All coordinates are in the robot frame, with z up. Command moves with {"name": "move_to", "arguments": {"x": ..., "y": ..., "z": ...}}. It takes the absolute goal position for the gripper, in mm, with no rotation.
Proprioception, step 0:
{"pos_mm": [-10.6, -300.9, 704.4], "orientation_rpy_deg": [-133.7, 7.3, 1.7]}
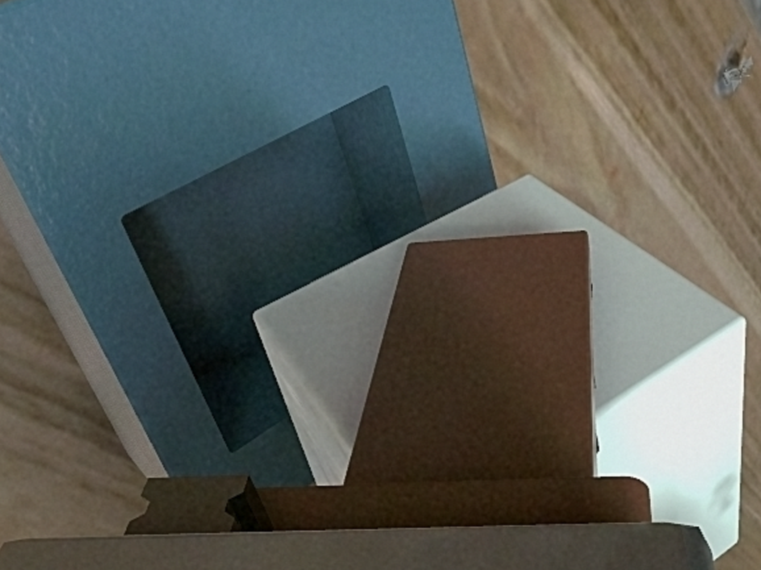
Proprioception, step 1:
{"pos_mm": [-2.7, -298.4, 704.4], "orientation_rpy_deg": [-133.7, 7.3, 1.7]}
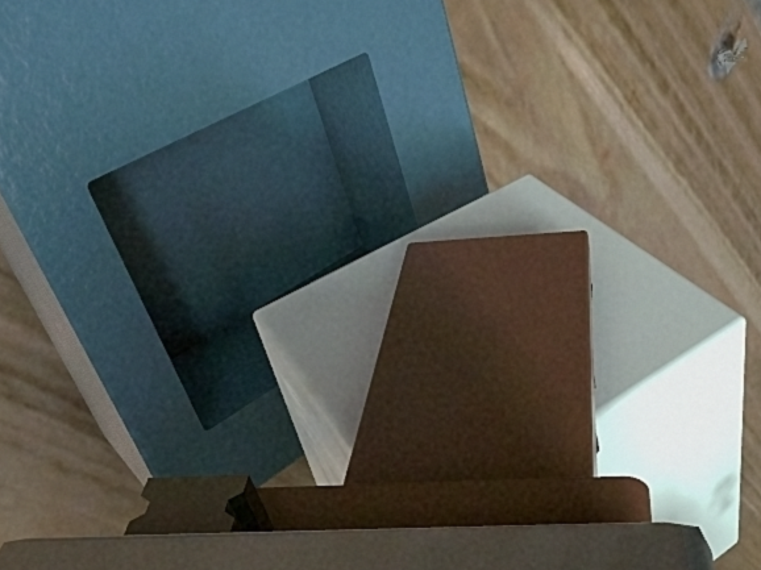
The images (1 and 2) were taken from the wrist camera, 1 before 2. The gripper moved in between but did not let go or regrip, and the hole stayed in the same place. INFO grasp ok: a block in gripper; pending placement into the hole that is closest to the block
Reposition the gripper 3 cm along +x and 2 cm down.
{"name": "move_to", "arguments": {"x": 27.3, "y": -298.4, "z": 684.4}}
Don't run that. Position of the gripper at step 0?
[-10.6, -300.9, 704.4]
